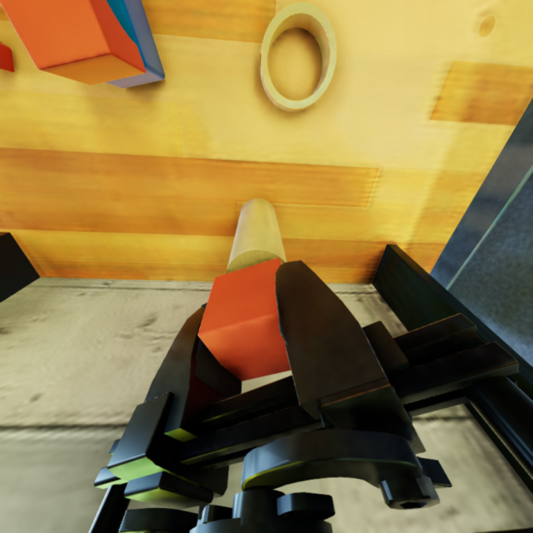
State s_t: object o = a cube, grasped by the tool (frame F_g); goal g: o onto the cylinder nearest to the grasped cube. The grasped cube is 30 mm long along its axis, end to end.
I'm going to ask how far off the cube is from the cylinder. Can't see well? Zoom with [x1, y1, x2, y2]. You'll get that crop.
[150, 220, 330, 400]
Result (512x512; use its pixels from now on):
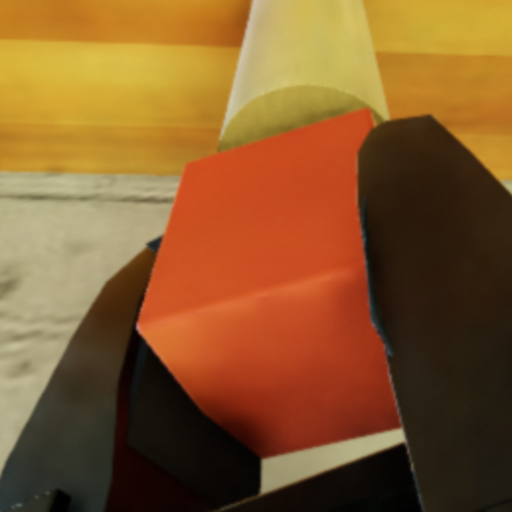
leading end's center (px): (308, 207)
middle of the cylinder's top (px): (307, 164)
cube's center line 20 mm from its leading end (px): (308, 304)
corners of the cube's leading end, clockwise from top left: (184, 161), (369, 103), (419, 247), (259, 290)
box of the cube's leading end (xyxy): [184, 103, 419, 290]
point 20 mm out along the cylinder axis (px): (307, 251)
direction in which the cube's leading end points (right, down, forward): [-0.03, -0.53, 0.85]
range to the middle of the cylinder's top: 9.3 cm
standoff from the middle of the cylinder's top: 0.0047 m
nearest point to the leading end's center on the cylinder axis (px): (307, 181)
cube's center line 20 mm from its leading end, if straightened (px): (308, 305)
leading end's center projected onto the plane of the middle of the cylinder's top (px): (308, 189)
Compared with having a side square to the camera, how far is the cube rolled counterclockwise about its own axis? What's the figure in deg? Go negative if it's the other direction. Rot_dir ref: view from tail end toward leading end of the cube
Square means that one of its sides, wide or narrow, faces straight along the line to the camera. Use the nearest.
+20
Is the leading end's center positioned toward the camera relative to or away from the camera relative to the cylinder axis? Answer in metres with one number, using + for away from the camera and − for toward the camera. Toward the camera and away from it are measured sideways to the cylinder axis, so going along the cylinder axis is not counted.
+0.0051
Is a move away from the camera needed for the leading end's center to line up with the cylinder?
no
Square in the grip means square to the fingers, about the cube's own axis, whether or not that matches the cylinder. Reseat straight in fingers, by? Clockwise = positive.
-13°
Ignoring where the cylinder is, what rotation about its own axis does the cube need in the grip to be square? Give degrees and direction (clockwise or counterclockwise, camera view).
13° counterclockwise
